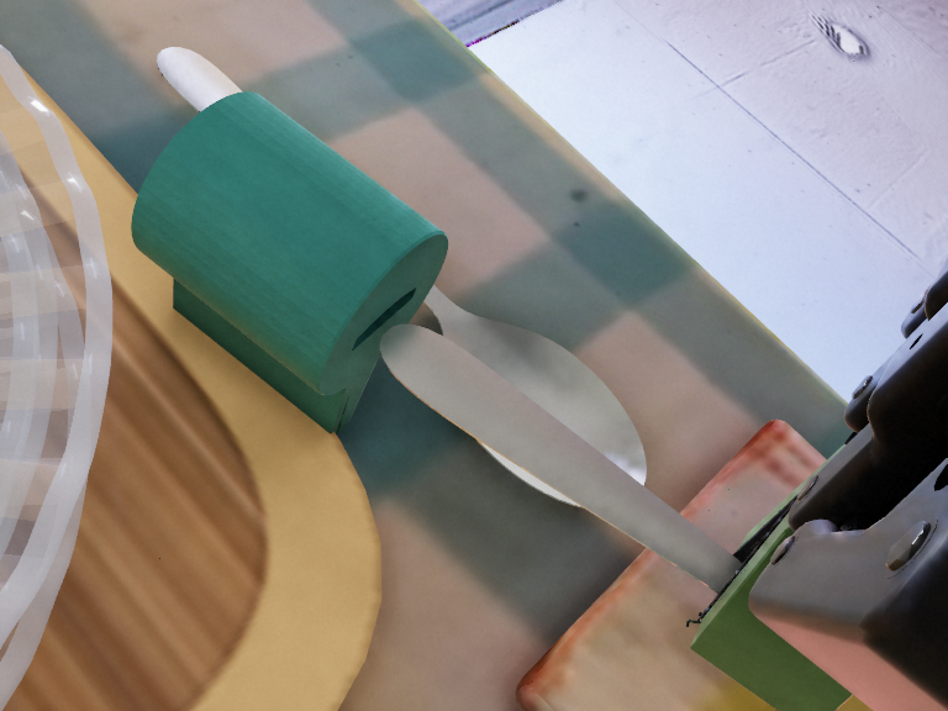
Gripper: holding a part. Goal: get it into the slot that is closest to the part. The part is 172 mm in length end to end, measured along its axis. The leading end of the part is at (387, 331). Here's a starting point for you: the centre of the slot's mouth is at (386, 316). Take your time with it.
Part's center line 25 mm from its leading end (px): (492, 411)
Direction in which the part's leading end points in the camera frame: [-0.79, -0.59, 0.19]
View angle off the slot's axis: 76 deg
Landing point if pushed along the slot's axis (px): (376, 322)
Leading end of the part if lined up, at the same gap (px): (397, 324)
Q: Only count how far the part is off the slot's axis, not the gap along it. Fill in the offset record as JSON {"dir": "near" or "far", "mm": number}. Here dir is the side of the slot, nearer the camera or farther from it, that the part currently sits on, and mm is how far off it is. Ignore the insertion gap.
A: {"dir": "near", "mm": 3}
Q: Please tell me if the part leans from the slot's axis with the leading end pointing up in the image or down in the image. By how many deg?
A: 0 deg
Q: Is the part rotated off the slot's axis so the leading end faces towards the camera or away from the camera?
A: Away
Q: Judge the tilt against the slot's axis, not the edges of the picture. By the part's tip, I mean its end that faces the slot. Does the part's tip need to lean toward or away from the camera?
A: It needs to lean toward the camera.
